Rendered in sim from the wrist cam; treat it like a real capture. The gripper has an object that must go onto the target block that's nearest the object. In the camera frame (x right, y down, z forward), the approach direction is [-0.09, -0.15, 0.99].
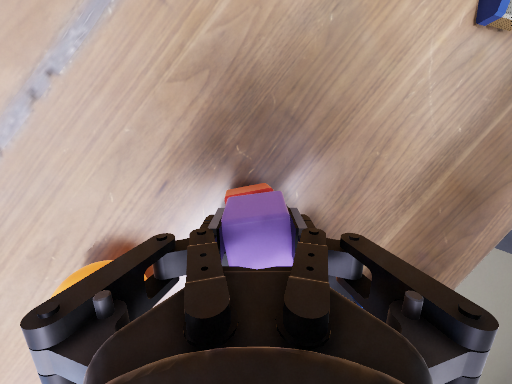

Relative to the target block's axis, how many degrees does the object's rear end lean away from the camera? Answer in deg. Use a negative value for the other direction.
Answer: 10

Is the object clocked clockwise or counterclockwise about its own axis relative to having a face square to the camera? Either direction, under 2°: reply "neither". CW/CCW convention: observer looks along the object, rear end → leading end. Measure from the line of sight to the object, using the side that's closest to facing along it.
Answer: counterclockwise

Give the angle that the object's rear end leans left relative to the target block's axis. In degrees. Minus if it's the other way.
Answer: 9

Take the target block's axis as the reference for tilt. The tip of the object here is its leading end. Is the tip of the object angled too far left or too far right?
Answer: Too far right

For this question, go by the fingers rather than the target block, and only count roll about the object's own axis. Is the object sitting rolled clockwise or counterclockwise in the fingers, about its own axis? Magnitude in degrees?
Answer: counterclockwise, 8°

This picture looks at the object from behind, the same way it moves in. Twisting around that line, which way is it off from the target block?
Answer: Clockwise.

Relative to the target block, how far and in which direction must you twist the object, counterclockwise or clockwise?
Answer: Twist it 2° counterclockwise.

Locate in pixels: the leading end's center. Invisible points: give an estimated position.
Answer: (258, 217)

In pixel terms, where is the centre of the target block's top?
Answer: (253, 216)

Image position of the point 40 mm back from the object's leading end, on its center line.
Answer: (258, 247)

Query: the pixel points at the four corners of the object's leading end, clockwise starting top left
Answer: (227, 196), (281, 189), (286, 236), (236, 242)

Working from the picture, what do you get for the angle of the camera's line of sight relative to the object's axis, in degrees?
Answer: 27°

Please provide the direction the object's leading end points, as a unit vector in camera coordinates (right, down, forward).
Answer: [0.00, -0.35, 0.94]

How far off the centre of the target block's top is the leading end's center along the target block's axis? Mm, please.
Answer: Can't tell exactly at this size: roughly 0 to 18 mm. A closer look would settle it.

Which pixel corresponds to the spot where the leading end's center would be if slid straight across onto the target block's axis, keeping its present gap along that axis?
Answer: (254, 219)

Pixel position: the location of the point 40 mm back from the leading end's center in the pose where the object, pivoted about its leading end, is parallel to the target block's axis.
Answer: (264, 234)

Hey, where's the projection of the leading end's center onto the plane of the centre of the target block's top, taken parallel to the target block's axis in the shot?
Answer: (256, 213)
